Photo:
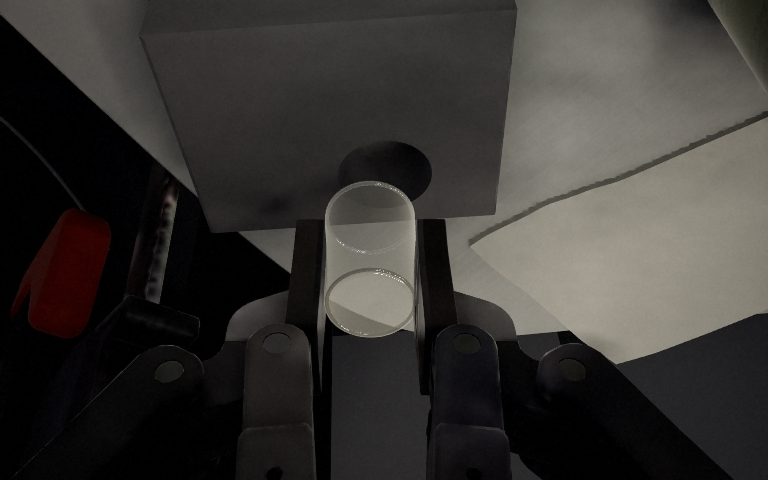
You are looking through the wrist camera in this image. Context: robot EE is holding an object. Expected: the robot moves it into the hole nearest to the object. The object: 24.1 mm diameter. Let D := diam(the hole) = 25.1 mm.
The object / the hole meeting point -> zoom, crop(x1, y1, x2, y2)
crop(220, 120, 510, 410)
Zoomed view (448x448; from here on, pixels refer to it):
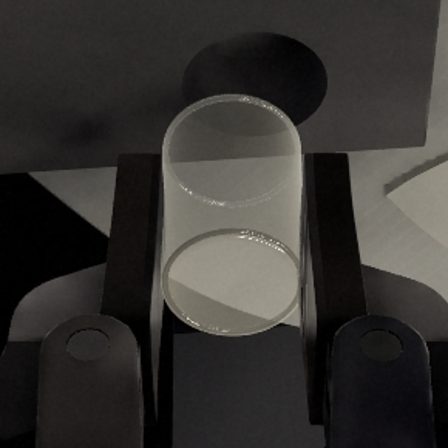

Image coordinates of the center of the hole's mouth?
[254, 87]

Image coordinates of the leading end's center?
[231, 151]

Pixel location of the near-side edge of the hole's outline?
[252, 31]

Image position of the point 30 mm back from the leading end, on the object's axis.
[233, 268]

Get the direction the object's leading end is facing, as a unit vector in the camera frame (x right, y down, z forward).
[-0.03, -0.62, 0.78]

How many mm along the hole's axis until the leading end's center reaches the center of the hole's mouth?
6.7 mm

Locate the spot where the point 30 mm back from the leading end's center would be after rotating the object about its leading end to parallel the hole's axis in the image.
[237, 293]

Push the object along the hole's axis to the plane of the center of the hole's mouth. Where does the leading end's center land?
[230, 123]

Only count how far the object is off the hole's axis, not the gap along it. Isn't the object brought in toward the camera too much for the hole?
No

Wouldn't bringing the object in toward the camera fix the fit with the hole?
Yes

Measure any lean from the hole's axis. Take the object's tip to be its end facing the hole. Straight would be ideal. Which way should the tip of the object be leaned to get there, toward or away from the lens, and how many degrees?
Toward the lens, 11.5°

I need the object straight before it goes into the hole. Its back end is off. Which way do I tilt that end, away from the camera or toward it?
Away from the camera.
